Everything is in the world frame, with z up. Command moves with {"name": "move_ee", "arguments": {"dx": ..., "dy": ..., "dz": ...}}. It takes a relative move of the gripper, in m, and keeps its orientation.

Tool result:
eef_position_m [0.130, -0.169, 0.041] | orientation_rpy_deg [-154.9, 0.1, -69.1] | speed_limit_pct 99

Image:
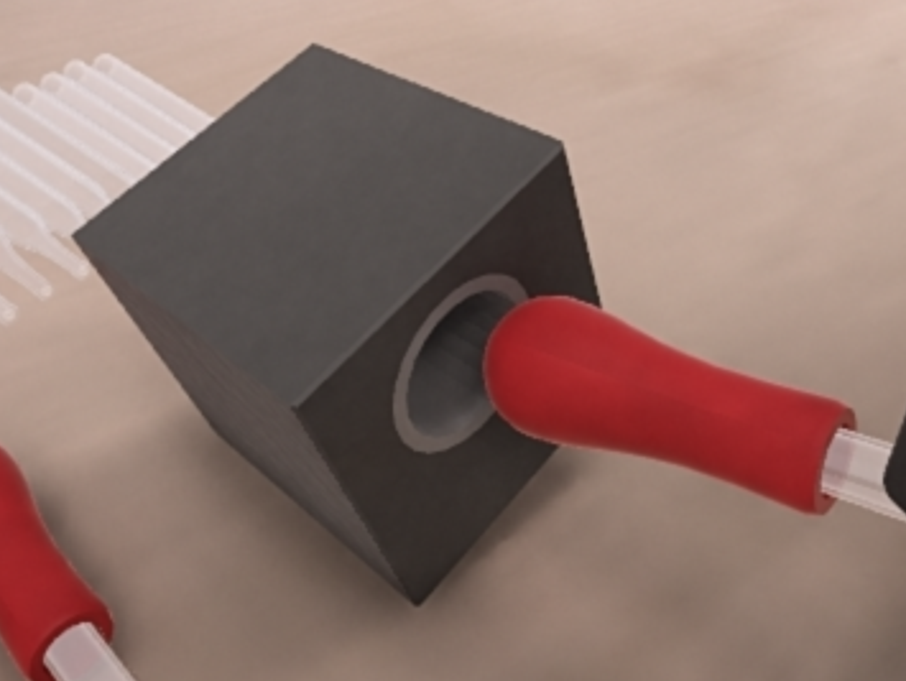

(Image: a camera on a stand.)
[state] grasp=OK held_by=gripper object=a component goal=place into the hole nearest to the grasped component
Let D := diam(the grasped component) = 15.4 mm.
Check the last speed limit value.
99%
